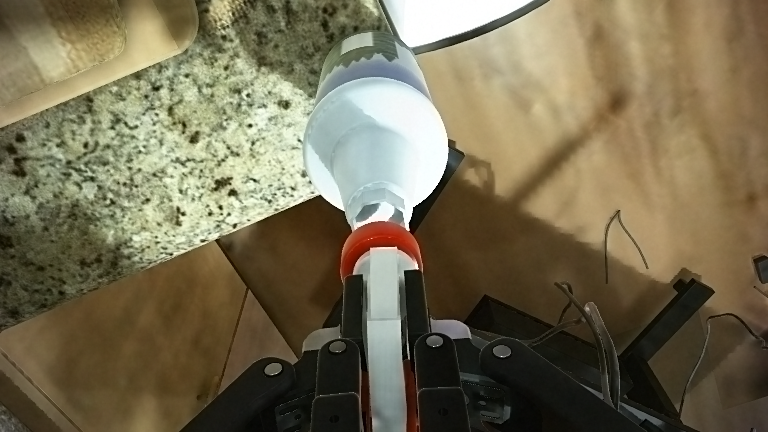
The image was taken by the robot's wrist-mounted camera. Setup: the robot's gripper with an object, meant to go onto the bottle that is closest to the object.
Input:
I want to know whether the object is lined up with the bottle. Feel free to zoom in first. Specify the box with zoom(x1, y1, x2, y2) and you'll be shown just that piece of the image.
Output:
zoom(230, 132, 530, 432)
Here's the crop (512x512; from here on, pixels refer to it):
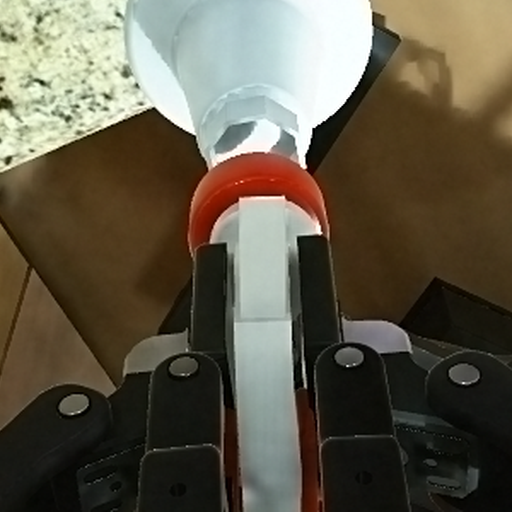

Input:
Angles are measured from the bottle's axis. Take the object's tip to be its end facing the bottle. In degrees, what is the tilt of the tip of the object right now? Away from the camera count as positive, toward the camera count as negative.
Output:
+8°

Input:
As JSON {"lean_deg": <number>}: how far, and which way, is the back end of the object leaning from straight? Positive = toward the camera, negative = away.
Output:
{"lean_deg": 8}

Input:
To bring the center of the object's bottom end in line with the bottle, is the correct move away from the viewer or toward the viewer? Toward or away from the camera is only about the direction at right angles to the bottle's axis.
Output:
Toward

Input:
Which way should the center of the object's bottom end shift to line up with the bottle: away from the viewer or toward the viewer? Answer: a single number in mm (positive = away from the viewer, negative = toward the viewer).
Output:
-2

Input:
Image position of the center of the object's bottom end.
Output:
(257, 214)

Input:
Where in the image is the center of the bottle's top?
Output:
(255, 159)

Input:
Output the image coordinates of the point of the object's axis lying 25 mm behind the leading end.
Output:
(260, 260)

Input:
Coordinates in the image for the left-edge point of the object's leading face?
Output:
(190, 218)

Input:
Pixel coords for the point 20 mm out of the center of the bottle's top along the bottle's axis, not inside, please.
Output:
(257, 198)

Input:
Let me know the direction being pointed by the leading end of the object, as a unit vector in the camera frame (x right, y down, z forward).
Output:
[-0.03, -0.35, 0.94]

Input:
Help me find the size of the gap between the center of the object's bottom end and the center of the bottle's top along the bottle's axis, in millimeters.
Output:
24

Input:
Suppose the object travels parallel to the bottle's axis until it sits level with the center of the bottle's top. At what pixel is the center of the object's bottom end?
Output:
(255, 167)

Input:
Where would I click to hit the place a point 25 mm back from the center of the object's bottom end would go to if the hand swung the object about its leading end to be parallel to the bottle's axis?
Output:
(260, 273)
